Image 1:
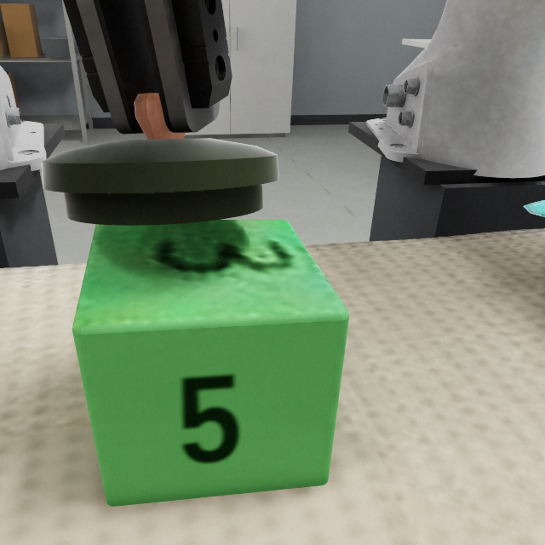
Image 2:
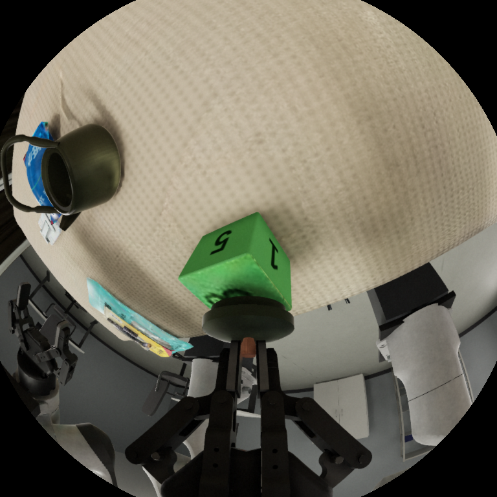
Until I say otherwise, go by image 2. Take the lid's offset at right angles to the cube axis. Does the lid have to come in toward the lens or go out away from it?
in
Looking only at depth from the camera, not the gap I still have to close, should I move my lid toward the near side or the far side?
Toward the near side.
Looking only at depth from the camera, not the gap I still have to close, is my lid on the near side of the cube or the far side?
It's on the far side.
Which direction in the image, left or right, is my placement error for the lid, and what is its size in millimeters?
Right, 13.2 mm
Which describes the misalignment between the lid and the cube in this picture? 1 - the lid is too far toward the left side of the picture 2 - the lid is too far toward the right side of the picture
2
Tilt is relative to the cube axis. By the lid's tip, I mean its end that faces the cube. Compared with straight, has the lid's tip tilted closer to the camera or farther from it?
Closer to the camera.
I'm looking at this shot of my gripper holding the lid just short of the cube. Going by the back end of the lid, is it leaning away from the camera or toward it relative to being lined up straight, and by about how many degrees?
Away from the camera, 10°
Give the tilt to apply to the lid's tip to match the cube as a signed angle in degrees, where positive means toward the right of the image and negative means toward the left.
+9°
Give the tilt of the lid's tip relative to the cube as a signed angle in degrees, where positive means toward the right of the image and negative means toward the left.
-9°
